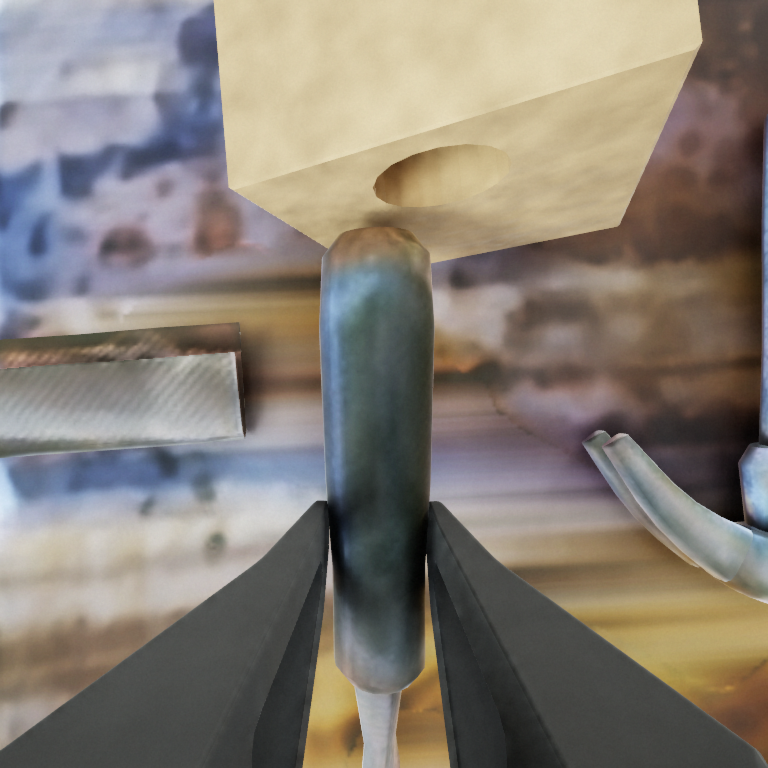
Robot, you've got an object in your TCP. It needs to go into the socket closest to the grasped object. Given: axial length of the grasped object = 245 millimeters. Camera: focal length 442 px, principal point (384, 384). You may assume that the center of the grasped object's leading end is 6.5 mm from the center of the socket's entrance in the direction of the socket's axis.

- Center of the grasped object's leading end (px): (375, 236)
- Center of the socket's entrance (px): (440, 179)
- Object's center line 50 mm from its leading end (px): (377, 440)
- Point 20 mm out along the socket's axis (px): (449, 271)
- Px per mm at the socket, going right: 4.7
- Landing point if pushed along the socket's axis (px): (373, 210)
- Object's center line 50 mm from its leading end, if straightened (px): (394, 442)
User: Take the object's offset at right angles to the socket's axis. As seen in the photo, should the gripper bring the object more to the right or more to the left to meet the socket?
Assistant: It should bring it more to the right.
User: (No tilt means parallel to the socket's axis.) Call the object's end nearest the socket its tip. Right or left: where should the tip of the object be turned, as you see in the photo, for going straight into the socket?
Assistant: left
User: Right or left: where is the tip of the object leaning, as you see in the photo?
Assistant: right
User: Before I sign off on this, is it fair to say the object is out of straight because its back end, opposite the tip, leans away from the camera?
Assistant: Yes
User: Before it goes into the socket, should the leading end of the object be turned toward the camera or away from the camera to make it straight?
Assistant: away
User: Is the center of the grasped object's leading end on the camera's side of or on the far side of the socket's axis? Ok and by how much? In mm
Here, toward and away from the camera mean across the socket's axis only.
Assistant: Far side, 11 mm
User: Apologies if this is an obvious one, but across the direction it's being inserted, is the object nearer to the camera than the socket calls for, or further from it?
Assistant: further
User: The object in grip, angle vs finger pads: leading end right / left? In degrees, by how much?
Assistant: Left, 1.2°
